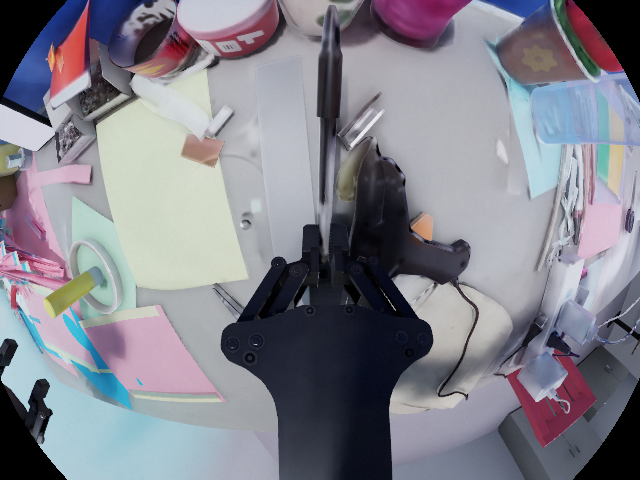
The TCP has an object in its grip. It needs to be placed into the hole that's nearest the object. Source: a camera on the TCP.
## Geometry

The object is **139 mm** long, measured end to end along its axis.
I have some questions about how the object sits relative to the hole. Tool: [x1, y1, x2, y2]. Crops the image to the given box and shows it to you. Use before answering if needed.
[260, 210, 360, 310]
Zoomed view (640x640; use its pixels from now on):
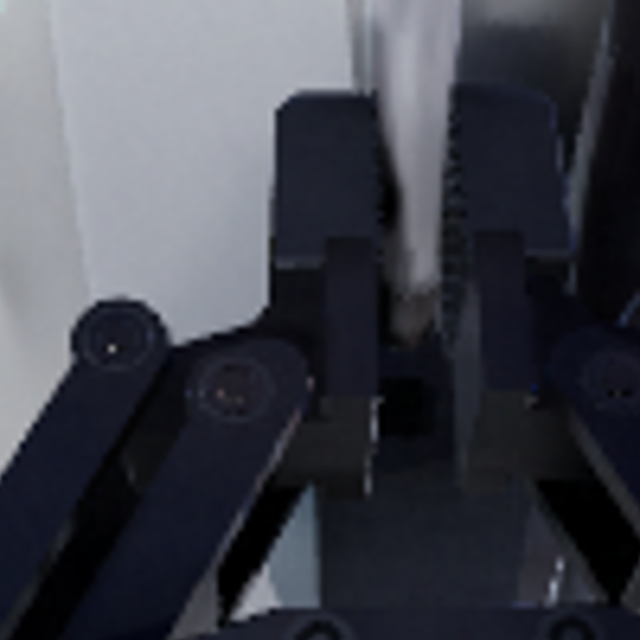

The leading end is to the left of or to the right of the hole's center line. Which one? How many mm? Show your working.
Leading end at (400, 330), hole at (402, 406)
Gap along the axis ≈ 7.6 mm
Pushed straight in, it lands at (398, 384)
Its miss has a component of 5.1 px to the left
Scale that way ≈ 9.93 px/mm
Offset = 5.1 / 9.93 = 0.5 mm
=> 0.5 mm left

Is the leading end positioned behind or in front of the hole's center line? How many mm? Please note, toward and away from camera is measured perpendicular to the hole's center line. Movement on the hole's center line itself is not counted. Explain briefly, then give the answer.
Leading end at (400, 330), hole at (402, 406)
Gap along the axis ≈ 7.6 mm
Pushed straight in, it lands at (398, 384)
Its miss has a component of 21.3 px away from the viewer
Scale that way ≈ 7.09 px/mm
Offset = 21.3 / 7.09 = 3.0 mm
=> 3.0 mm behind

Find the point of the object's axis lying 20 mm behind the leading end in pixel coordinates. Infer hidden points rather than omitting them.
(406, 167)

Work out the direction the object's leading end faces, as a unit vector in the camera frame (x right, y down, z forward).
[-0.02, 0.79, 0.61]

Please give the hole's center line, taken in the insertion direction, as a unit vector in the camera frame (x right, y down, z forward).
[-0.02, 0.79, 0.62]

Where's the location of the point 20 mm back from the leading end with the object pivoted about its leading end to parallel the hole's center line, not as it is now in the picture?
(405, 168)

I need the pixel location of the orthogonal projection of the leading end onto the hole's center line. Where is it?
(404, 351)
